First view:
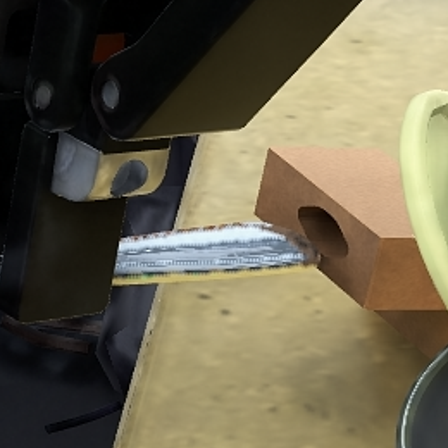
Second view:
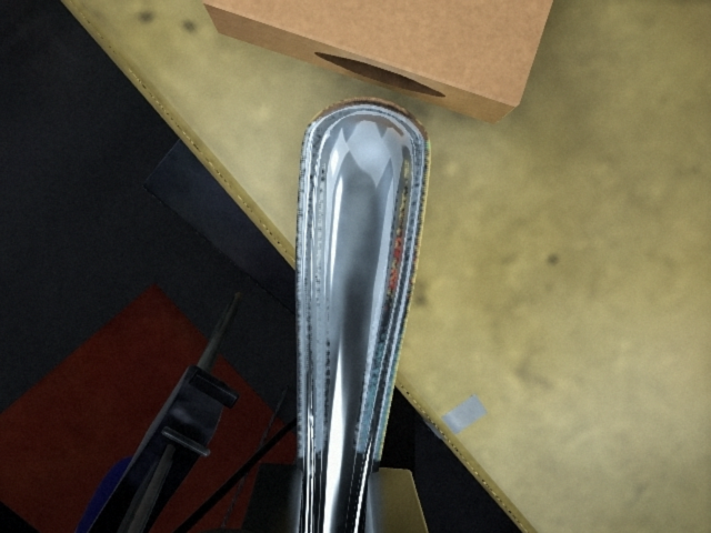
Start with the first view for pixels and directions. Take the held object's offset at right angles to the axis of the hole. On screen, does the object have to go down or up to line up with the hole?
Up

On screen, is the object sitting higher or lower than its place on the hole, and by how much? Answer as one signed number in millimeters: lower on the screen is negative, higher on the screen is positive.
-2.4 mm

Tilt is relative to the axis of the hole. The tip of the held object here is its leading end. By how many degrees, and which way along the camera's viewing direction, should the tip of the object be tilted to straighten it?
12° toward the camera

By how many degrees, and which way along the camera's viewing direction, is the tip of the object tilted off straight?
12° away from the camera

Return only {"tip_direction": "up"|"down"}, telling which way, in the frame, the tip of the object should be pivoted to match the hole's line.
{"tip_direction": "down"}

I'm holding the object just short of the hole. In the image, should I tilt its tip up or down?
Down

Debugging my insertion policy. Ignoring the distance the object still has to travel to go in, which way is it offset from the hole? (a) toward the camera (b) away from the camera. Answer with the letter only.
b

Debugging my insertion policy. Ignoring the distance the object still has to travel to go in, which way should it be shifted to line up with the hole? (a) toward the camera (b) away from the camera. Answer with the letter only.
a
